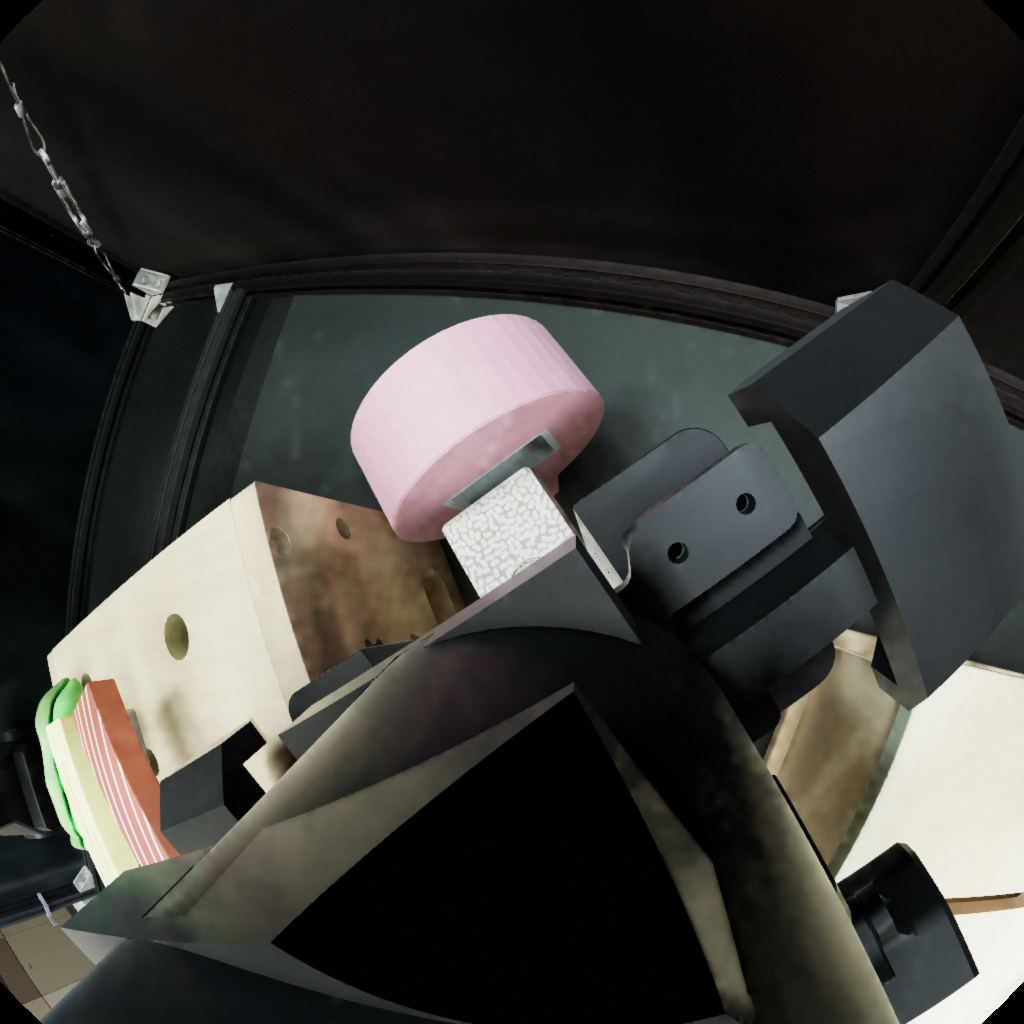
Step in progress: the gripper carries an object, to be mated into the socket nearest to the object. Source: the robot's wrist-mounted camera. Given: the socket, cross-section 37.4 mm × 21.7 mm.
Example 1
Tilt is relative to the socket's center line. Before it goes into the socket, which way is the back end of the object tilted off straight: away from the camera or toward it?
The back end is tilted 5.5° toward the camera.

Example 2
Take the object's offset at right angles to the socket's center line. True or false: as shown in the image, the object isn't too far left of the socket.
False

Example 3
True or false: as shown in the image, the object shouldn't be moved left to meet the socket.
True

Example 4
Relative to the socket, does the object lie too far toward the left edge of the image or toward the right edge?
It lies too far toward the left edge.

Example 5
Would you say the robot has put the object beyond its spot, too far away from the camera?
Yes
